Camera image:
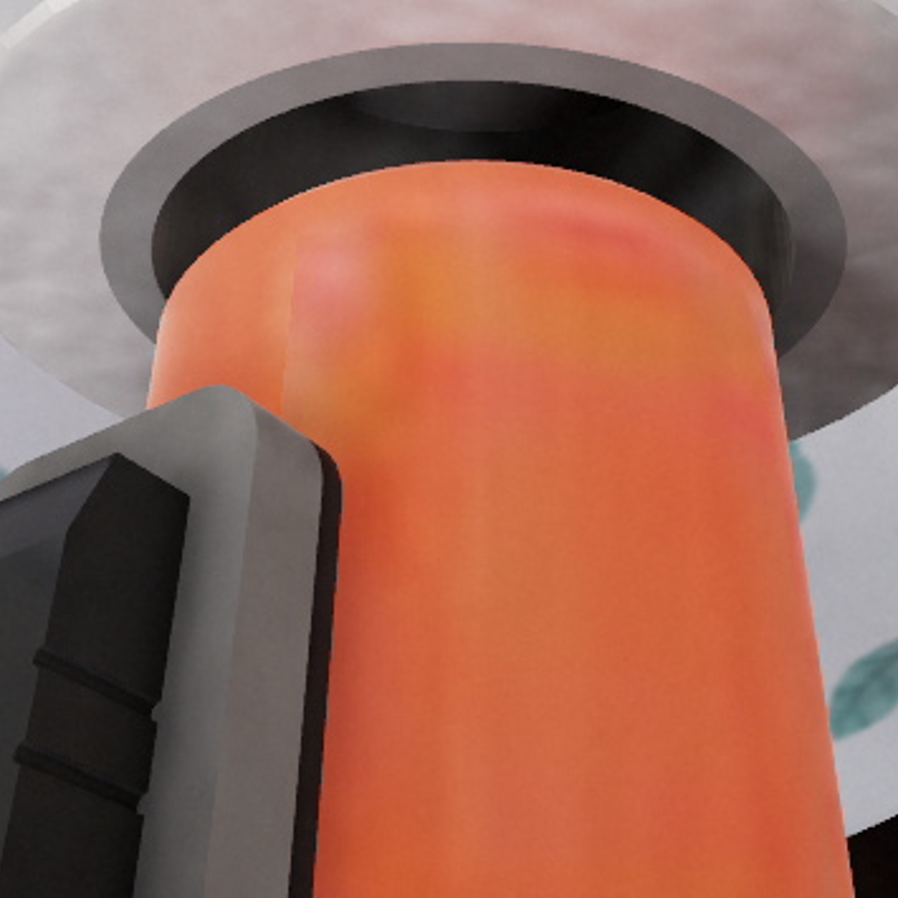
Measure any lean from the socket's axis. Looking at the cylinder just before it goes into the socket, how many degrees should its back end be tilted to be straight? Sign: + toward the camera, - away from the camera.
-6°
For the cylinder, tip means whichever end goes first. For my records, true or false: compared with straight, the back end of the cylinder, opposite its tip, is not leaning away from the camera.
True
